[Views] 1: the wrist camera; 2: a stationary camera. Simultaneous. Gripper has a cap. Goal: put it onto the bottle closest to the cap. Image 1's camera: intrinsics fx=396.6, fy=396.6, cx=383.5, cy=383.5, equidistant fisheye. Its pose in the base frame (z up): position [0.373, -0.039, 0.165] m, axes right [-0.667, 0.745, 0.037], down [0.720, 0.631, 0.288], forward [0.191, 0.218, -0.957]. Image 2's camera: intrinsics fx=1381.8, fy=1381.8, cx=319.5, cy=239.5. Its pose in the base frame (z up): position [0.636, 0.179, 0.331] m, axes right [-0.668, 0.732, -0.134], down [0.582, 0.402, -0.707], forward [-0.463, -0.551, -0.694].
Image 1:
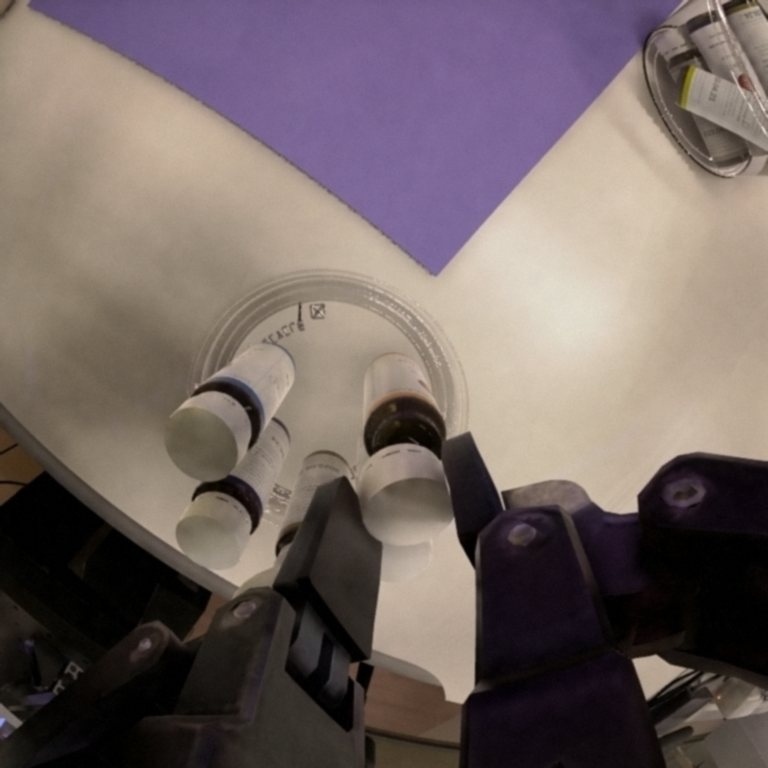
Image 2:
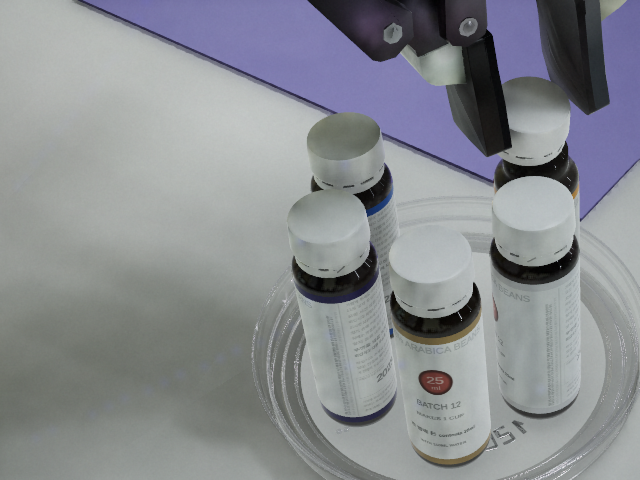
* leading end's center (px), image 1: [401, 477]
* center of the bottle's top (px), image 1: [408, 452]
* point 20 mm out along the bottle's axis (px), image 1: [416, 493]
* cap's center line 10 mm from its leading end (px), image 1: [408, 504]
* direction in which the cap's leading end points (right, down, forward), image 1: [-0.13, -0.42, 0.90]
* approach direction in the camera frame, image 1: [-0.04, -0.29, 0.96]
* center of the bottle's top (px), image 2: [535, 149]
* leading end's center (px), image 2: [526, 137]
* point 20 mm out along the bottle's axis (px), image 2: [533, 94]
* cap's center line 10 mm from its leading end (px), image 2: [529, 113]
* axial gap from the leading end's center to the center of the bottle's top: 8 mm
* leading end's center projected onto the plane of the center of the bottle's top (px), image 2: [527, 158]
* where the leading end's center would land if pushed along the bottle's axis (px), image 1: [398, 463]
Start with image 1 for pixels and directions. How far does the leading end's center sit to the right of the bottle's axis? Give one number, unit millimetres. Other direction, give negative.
-3
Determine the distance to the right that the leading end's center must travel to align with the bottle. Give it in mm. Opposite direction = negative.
3
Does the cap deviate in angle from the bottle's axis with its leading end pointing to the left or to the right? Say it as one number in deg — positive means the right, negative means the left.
-4
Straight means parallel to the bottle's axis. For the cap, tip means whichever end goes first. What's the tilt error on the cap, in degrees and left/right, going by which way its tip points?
4° left
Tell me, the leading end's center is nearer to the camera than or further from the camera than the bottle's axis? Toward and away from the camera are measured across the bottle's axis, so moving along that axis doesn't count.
further
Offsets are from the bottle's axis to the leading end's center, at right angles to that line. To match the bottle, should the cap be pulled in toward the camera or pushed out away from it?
Pulled in
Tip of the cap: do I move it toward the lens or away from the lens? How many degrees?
Away from the lens, 9°
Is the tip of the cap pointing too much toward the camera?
Yes
